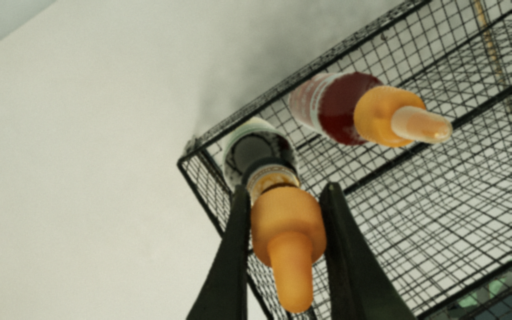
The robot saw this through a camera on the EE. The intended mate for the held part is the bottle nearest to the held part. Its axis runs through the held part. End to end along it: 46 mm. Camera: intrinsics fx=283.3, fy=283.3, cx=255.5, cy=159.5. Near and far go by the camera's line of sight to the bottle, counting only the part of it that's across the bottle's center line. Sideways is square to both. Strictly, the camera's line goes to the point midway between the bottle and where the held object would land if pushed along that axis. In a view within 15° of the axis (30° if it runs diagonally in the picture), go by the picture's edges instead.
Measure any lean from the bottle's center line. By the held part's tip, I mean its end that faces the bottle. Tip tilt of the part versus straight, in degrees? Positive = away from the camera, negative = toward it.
-9°
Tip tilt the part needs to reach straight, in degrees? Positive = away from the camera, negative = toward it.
+9°
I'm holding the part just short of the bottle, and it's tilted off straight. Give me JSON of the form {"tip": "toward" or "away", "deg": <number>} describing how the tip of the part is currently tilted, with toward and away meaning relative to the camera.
{"tip": "toward", "deg": 9}
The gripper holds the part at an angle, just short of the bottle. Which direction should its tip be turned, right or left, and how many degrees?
Left, 13 degrees
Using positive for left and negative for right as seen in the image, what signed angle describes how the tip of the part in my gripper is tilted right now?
-13°
